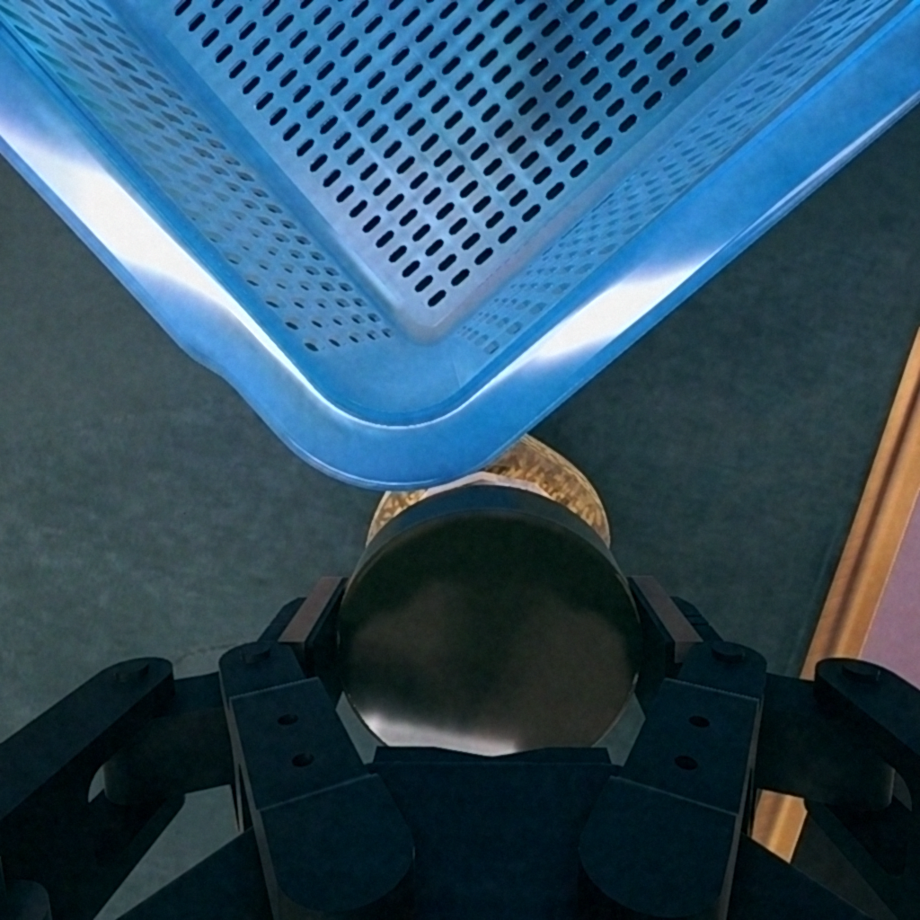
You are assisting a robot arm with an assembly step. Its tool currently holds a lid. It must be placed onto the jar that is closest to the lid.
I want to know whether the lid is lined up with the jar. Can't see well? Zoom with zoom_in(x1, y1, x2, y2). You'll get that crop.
zoom_in(250, 390, 700, 840)
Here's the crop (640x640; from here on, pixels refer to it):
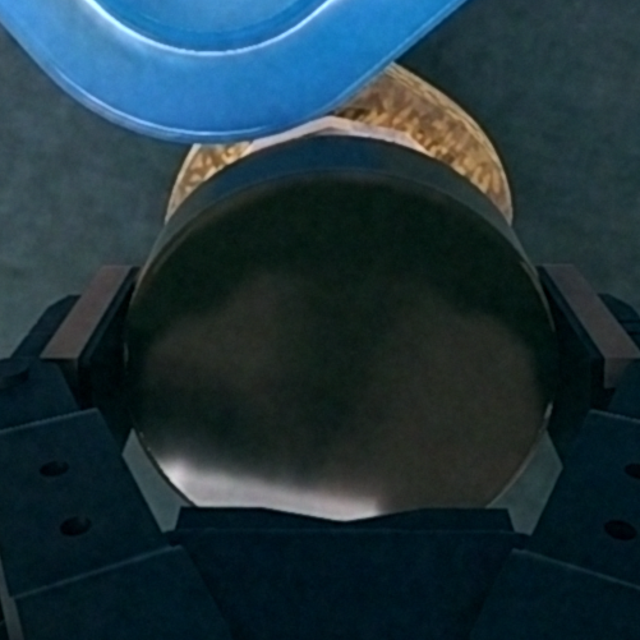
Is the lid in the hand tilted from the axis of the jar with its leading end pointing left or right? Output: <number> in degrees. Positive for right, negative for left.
-0.3
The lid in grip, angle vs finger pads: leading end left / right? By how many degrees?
Left, 0.2°
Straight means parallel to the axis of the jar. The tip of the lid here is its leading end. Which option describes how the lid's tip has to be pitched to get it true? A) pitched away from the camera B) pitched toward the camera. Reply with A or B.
A
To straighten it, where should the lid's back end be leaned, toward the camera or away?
It should be leaned toward the camera.
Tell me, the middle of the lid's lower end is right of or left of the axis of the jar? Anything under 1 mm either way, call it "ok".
ok
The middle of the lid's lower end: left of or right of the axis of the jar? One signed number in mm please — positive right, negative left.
-0.3
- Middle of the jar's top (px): [337, 284]
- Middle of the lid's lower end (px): [336, 318]
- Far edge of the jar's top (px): [340, 434]
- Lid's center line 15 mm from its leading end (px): [337, 369]
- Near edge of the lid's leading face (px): [332, 132]
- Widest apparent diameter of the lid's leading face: 392 px
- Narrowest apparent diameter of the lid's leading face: 349 px
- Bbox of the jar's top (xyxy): [182, 130, 494, 432]
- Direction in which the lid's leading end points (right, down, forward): [0.03, -0.28, 0.96]
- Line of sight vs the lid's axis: 29.8°
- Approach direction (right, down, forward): [0.04, -0.12, 0.99]
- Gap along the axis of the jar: 16.0 mm
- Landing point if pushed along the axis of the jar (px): [335, 286]
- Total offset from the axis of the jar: 0.5 mm
